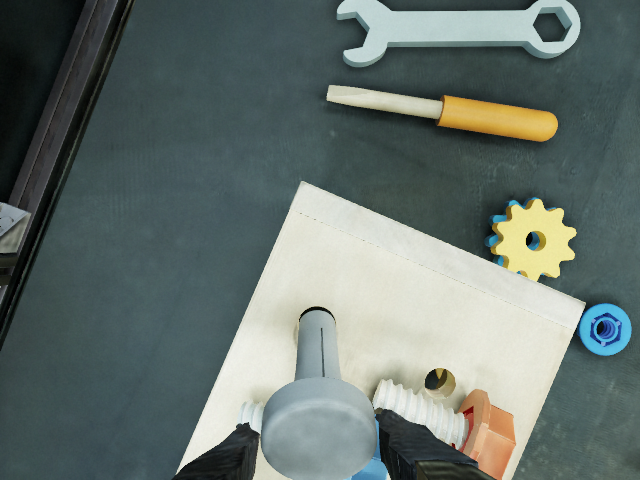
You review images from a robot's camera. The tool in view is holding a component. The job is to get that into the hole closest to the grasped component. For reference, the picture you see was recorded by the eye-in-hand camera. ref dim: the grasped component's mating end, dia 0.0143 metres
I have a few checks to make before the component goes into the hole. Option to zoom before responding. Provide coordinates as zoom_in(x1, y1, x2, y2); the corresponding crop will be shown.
zoom_in(230, 230, 440, 440)
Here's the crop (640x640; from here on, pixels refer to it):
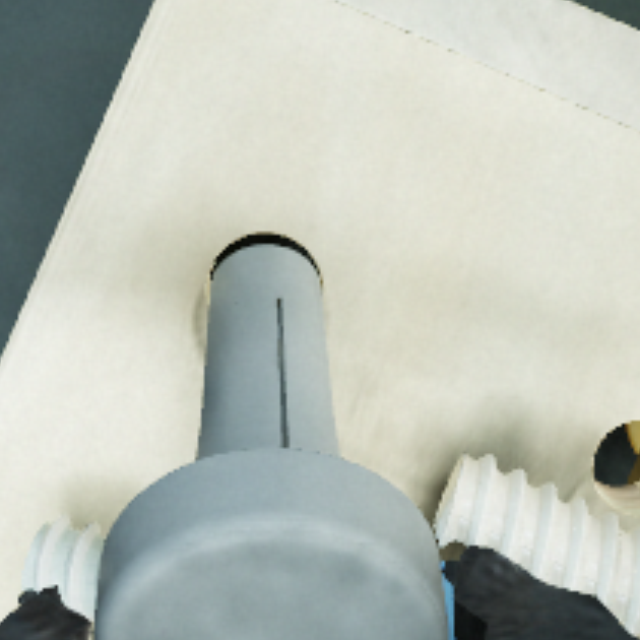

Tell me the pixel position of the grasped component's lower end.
[265, 289]

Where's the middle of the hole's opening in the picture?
[264, 290]

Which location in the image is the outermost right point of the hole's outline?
[323, 290]

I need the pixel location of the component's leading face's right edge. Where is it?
[321, 288]

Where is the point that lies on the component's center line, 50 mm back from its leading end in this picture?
[270, 617]

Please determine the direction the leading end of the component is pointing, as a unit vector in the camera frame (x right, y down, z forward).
[-0.02, -0.44, 0.90]

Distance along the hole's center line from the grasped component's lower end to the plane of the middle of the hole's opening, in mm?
Can't tell exactly from nearly end-on: about 0 to 11 mm. A side view would settle it.

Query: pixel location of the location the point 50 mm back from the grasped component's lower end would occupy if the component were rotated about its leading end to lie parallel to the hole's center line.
[266, 393]

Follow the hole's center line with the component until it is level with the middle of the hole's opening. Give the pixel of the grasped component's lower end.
[265, 278]

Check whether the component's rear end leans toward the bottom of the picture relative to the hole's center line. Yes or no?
yes

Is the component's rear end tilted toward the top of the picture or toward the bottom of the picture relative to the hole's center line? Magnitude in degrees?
down, 26.2°

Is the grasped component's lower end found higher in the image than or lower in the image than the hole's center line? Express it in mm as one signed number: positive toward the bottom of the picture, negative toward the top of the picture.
-2

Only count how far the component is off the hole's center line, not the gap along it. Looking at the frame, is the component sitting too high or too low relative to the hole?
Too high

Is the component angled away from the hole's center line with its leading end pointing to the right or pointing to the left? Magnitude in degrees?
left, 0.5°
